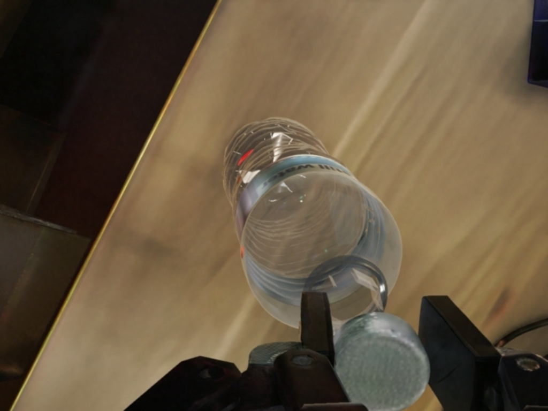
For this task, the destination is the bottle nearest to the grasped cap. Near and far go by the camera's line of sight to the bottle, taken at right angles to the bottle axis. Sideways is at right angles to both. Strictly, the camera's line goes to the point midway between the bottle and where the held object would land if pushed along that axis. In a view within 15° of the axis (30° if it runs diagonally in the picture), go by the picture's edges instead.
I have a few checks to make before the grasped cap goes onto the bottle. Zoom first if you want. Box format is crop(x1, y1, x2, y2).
crop(240, 211, 440, 411)
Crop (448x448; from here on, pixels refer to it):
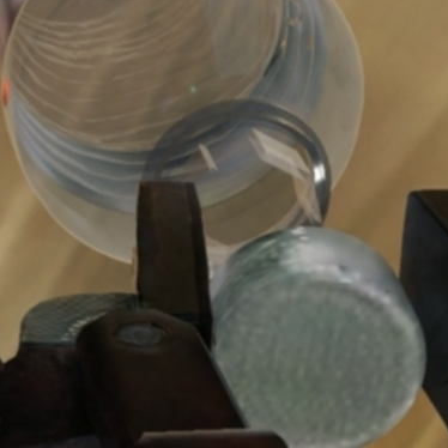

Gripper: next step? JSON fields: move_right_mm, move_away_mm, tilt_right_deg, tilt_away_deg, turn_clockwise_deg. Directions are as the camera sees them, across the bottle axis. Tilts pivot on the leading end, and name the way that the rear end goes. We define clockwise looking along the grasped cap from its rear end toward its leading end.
{"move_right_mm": 0.3, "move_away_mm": 3.1, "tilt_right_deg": 6, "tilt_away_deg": 1, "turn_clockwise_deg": 0}

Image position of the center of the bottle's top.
(251, 218)

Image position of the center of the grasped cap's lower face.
(302, 320)

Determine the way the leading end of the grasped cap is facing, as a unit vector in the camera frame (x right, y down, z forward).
[-0.03, -0.35, 0.94]

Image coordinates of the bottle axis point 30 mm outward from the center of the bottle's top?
(312, 335)

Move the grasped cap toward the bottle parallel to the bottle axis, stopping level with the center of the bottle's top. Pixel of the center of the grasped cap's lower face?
(241, 202)
